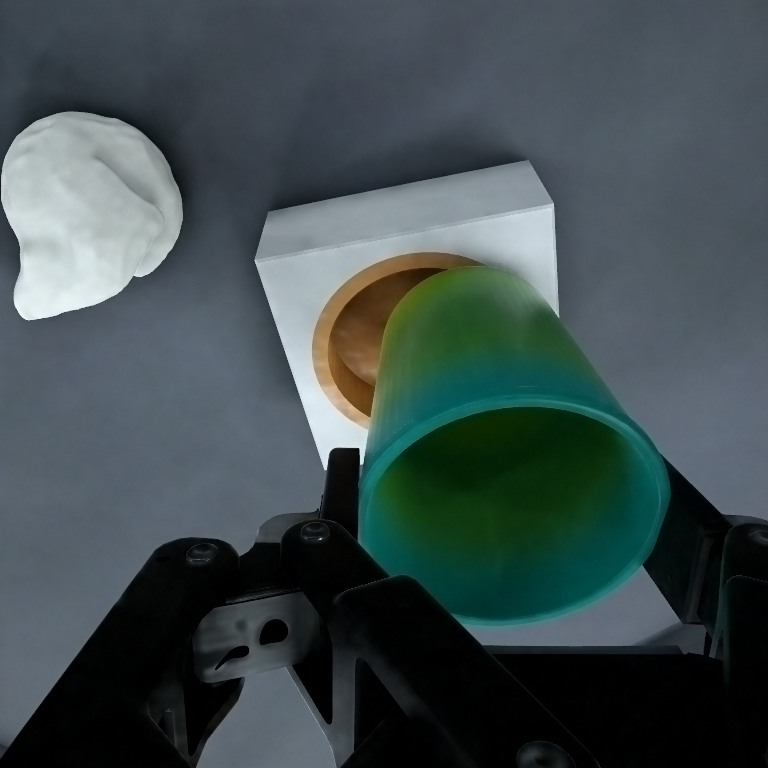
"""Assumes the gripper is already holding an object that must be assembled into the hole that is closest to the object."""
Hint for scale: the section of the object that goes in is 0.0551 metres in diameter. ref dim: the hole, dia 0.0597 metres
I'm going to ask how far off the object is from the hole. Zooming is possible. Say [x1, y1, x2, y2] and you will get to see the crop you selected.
[240, 180, 710, 650]
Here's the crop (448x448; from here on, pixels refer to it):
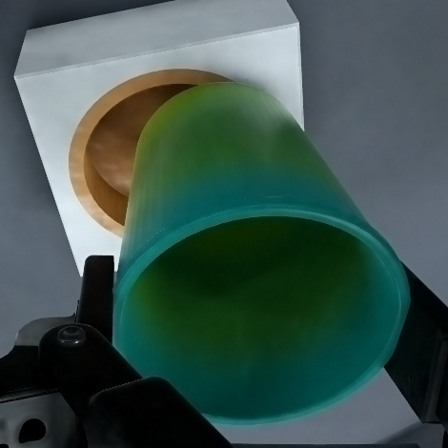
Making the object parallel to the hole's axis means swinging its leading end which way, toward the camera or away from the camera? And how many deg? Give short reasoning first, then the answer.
If it were straight, the object would be seen about 34° from end-on
It's seen about 31° from end-on
Its rear end leans 34 - 31 = 3° toward the camera, so its leading end points away from the camera
Answer: toward, 3°
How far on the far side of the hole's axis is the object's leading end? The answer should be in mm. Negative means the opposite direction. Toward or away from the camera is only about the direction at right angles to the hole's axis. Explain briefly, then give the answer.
Leading end at (217, 155), hole at (175, 166)
Gap along the axis ≈ 2.7 mm
Pushed straight in, it lands at (216, 150)
Its miss has a component of 8.7 px toward the camera
Scale that way ≈ 2.58 px/mm
Offset = 8.7 / 2.58 = 3.4 mm
Answer: -3.4
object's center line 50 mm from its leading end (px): (240, 254)
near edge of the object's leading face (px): (206, 81)
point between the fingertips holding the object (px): (236, 278)
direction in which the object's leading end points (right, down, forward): [-0.01, -0.55, 0.83]
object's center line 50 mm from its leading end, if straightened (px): (241, 261)
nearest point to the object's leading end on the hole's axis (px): (176, 171)
